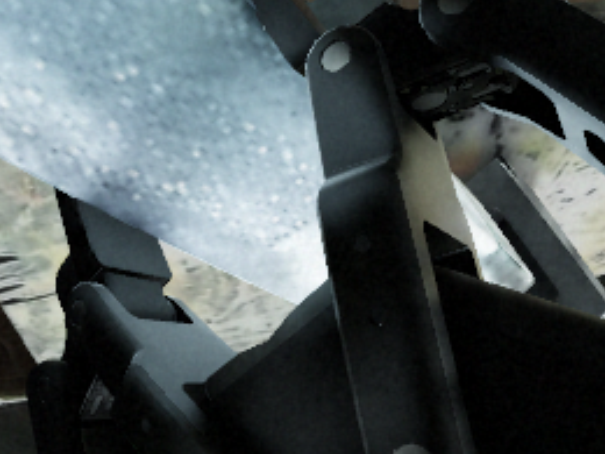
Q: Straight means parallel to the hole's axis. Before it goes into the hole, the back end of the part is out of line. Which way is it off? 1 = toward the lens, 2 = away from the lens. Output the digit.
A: 2
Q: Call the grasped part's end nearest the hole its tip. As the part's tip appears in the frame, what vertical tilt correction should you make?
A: Tip tilted up
